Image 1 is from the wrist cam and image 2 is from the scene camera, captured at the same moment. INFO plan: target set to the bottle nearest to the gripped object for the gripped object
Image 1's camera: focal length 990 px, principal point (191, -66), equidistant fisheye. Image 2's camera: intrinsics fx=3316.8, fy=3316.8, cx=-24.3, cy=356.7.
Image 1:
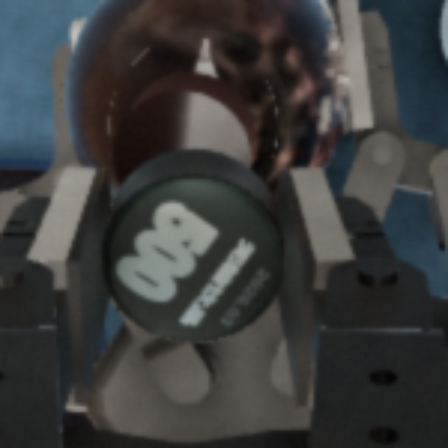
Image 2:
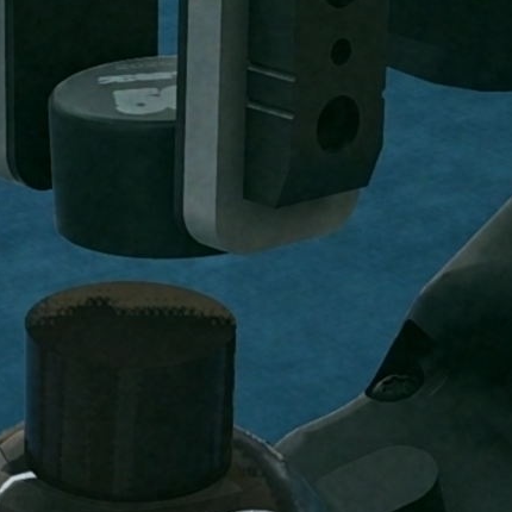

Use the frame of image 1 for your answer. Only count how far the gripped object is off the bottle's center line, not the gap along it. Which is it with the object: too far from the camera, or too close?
Too far from the camera, 8.3 mm.

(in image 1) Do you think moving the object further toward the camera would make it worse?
No

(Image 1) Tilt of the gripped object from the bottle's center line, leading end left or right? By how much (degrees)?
Left, 5 deg

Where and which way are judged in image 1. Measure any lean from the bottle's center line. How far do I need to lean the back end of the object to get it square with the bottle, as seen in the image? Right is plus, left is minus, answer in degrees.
-5°
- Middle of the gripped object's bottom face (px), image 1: (193, 229)
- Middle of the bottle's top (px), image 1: (181, 158)
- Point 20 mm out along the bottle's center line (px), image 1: (167, 193)
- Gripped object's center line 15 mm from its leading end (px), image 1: (193, 262)
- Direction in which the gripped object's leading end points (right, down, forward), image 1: [0.01, -0.05, 1.00]
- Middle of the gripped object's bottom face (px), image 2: (176, 219)
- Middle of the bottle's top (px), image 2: (130, 322)
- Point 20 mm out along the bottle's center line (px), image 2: (132, 158)
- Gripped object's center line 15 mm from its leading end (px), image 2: (171, 93)
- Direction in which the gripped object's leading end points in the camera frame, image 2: [0.06, 0.93, 0.36]
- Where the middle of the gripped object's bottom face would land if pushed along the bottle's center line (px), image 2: (175, 291)
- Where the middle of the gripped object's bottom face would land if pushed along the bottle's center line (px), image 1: (198, 211)

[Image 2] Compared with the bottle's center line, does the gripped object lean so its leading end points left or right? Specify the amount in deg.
Right, 3 deg

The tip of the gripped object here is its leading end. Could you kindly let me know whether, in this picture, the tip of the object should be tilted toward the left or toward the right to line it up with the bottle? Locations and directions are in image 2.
The tip should be tilted toward the left.
